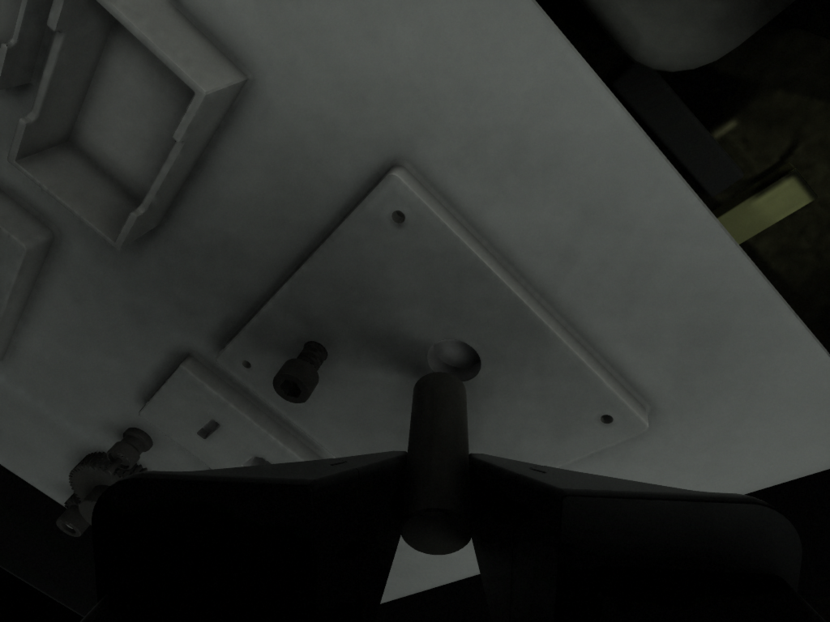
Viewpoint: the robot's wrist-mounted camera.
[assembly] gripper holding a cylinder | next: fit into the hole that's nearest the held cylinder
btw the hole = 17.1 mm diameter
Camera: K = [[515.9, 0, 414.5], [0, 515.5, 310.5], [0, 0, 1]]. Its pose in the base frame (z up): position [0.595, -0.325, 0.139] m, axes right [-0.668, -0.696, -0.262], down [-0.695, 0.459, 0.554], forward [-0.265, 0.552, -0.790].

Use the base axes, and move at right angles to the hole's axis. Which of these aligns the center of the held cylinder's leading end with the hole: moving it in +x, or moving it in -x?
+x
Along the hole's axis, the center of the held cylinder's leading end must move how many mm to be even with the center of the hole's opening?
12.1 mm
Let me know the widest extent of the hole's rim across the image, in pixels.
54
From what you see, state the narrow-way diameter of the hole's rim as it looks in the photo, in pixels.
40
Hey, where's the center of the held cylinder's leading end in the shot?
[439, 392]
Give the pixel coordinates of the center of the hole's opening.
[453, 361]
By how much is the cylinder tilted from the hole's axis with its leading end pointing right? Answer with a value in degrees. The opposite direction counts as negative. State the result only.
-10.7
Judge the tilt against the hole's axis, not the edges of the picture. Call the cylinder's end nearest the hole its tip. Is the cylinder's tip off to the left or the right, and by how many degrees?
The left, 10.7°
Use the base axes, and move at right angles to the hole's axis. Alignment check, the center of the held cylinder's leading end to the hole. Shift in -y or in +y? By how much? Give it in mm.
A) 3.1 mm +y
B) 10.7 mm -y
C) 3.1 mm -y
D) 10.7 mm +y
C
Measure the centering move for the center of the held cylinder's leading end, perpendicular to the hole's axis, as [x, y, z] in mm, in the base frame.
[0.7, -3.1, 0.0]
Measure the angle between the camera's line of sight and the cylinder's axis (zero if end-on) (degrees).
39.5
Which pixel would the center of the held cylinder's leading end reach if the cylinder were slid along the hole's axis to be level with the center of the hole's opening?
[448, 366]
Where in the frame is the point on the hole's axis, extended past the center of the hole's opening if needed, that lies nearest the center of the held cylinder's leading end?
[445, 386]
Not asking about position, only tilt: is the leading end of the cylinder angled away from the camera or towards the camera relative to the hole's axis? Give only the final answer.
Away
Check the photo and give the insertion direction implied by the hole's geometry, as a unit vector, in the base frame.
[0.00, 0.00, -1.00]
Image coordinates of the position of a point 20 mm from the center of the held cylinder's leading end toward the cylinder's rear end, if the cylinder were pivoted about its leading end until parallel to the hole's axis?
[423, 441]
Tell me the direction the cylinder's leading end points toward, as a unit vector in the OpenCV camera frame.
[0.06, -0.51, 0.86]
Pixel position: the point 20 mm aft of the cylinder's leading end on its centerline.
[438, 439]
